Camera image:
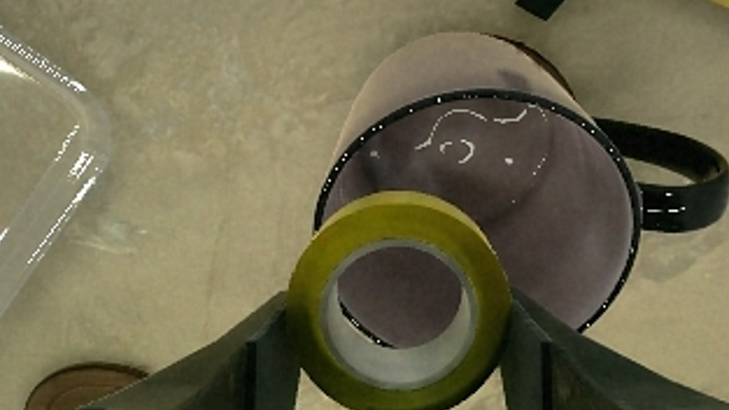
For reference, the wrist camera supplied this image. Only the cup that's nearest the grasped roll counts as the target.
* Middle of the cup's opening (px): (475, 244)
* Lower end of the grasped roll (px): (399, 289)
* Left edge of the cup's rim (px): (323, 256)
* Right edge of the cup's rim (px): (631, 232)
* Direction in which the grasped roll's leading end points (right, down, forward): [0.01, -0.15, 0.99]
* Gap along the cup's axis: 26.5 mm
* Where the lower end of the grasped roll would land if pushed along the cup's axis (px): (400, 232)
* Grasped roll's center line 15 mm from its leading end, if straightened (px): (398, 331)

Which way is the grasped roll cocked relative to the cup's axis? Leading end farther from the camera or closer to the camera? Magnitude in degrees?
Farther, 18 degrees

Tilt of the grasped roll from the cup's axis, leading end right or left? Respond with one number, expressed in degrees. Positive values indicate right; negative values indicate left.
-2

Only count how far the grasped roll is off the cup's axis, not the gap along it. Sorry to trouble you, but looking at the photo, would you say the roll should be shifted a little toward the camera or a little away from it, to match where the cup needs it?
away

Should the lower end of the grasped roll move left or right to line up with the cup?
Right
